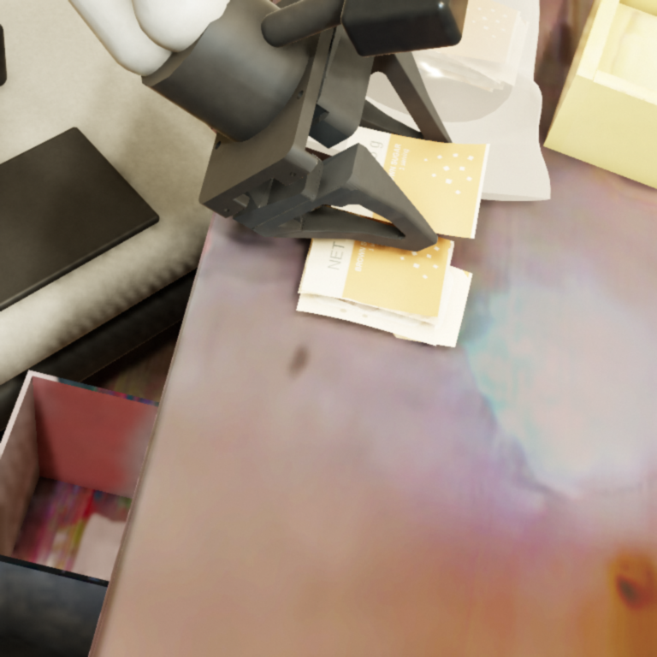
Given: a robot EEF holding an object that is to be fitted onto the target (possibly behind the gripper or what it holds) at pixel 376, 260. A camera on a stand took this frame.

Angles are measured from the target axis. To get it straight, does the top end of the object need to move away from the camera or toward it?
Away
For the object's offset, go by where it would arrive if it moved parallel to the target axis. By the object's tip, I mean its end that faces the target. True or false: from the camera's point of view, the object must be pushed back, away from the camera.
False
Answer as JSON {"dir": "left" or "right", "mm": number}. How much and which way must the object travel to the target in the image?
{"dir": "left", "mm": 3.9}
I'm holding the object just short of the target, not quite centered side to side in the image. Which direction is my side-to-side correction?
Leftward.
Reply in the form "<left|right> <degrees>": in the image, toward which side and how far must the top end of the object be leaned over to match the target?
right 3
